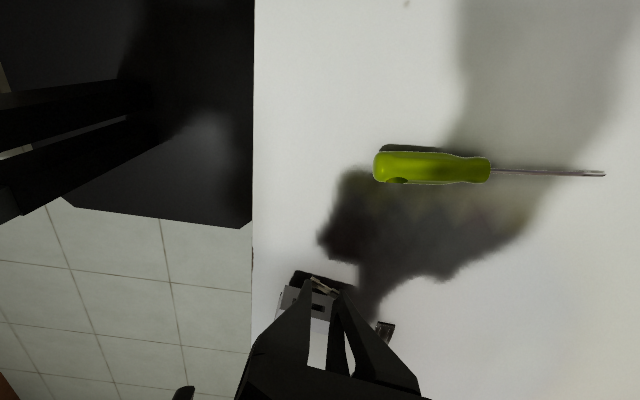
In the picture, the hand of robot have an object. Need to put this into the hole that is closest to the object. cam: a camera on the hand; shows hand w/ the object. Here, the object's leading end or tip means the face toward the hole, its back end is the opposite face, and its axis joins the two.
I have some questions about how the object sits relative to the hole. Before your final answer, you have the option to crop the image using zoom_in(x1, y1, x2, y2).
zoom_in(270, 250, 370, 350)
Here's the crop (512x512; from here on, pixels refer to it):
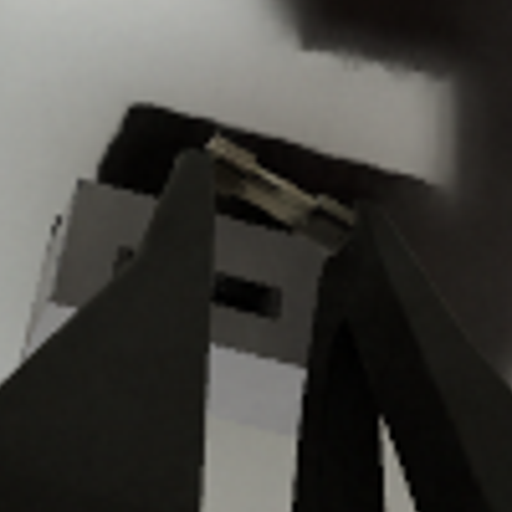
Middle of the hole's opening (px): (198, 283)
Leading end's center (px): (262, 209)
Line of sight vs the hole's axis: 25 degrees
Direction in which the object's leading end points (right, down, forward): [-0.27, 0.56, 0.78]
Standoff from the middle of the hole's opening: 32.6 mm
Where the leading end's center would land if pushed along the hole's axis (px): (201, 301)
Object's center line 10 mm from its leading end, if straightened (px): (285, 176)
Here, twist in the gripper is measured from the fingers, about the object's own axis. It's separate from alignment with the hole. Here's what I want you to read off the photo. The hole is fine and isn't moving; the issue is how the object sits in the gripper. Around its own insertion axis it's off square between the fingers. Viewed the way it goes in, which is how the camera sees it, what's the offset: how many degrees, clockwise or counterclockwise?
13 degrees clockwise
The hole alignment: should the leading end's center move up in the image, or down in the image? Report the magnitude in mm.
Up, 2.6 mm
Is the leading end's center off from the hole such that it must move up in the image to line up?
Yes
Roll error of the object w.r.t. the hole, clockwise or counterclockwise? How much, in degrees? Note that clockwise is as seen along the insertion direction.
Clockwise, 14 degrees
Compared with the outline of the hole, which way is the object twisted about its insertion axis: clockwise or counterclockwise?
It's twisted clockwise.
